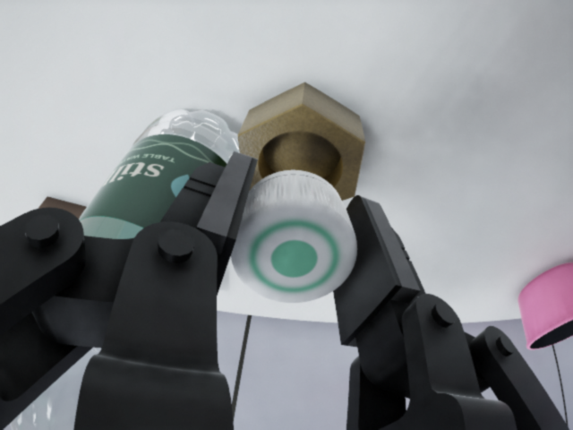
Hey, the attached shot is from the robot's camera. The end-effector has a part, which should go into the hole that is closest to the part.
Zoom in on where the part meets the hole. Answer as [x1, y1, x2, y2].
[130, 10, 460, 340]
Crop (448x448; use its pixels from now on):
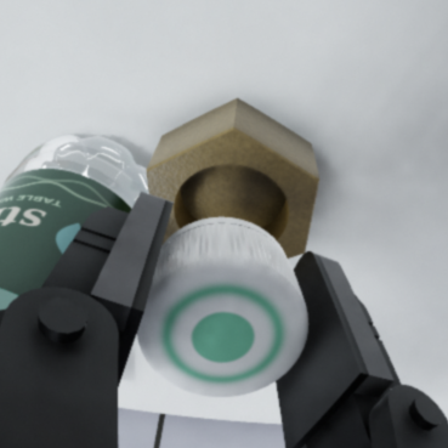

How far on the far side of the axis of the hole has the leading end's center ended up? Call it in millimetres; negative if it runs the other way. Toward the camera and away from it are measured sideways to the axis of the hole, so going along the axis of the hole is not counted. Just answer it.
-10.3

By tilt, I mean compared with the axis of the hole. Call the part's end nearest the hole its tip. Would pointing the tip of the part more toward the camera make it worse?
No

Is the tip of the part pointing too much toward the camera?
No

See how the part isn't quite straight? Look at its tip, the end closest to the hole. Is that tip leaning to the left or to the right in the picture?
Left

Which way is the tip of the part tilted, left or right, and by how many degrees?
Left, 4.7 degrees

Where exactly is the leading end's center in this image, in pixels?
[220, 283]

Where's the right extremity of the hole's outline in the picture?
[288, 221]

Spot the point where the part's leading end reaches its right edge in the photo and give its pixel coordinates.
[289, 288]

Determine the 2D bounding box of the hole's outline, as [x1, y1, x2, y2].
[173, 164, 288, 255]

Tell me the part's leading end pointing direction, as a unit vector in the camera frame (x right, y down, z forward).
[-0.01, -0.47, 0.88]

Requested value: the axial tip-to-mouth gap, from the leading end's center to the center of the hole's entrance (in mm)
37.6 mm

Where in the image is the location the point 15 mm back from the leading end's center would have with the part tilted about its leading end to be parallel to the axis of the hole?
[213, 341]

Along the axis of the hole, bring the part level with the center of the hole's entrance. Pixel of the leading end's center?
[232, 185]
